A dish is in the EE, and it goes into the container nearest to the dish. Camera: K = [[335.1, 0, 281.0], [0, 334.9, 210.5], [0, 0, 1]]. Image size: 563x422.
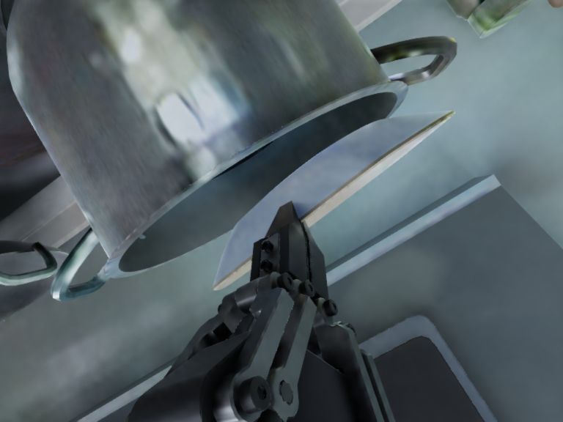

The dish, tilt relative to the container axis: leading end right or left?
left
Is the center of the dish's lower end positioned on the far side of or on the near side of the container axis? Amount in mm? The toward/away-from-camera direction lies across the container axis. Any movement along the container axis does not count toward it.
Hard to tell from this view: somewhere between 18 mm to the near side and 3 mm to the far side. A closer look or another angle would help.
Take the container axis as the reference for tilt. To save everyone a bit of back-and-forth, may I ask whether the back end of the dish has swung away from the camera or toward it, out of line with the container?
Toward
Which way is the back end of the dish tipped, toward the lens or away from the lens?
Toward the lens
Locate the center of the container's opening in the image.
[265, 191]
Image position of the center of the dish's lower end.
[303, 179]
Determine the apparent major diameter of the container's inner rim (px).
326
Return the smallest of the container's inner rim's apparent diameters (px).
55
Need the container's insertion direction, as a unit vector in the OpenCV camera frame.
[-0.53, -0.84, 0.08]
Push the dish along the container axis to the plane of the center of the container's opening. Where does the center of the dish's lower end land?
[297, 170]
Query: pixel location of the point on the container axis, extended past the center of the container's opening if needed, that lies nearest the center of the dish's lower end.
[270, 201]
